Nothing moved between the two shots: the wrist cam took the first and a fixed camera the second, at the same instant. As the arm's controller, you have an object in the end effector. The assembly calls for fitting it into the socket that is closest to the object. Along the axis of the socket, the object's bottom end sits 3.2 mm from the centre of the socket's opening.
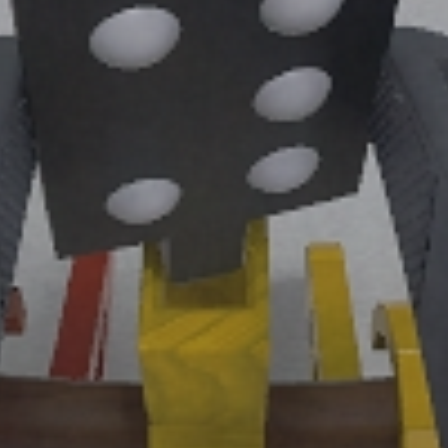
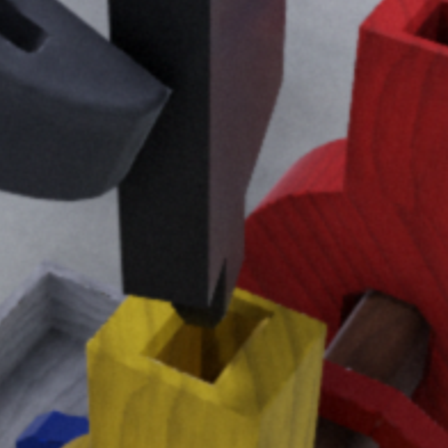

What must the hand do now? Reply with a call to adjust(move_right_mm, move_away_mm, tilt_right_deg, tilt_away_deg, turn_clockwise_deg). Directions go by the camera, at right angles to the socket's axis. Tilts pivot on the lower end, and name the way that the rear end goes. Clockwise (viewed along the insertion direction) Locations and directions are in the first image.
adjust(0.4, 0.3, -2, 1, 16)
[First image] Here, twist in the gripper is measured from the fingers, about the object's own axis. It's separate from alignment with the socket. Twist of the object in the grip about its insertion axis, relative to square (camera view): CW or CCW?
CCW
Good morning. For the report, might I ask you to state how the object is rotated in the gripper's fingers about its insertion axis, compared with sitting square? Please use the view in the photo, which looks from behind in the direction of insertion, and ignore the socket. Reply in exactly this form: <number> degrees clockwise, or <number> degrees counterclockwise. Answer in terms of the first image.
15 degrees counterclockwise
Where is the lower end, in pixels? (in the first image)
(201, 269)
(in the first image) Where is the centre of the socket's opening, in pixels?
(205, 279)
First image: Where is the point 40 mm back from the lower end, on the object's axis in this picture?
(206, 50)
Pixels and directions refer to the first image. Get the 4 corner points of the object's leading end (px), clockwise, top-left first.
(164, 261), (227, 247), (237, 277), (173, 291)
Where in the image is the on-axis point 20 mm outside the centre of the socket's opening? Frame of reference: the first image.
(201, 189)
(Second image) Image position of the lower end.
(207, 305)
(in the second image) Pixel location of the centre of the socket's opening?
(207, 333)
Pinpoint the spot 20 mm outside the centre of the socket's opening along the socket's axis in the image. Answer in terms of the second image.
(214, 165)
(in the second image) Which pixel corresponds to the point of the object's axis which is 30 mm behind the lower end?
(209, 35)
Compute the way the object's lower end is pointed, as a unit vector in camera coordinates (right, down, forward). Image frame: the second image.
[-0.01, 0.74, 0.67]
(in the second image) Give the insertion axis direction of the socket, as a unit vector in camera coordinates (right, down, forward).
[-0.04, 0.76, 0.65]
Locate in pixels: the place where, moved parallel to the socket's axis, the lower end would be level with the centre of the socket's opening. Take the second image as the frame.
(207, 329)
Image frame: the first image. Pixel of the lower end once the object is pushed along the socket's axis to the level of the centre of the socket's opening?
(201, 282)
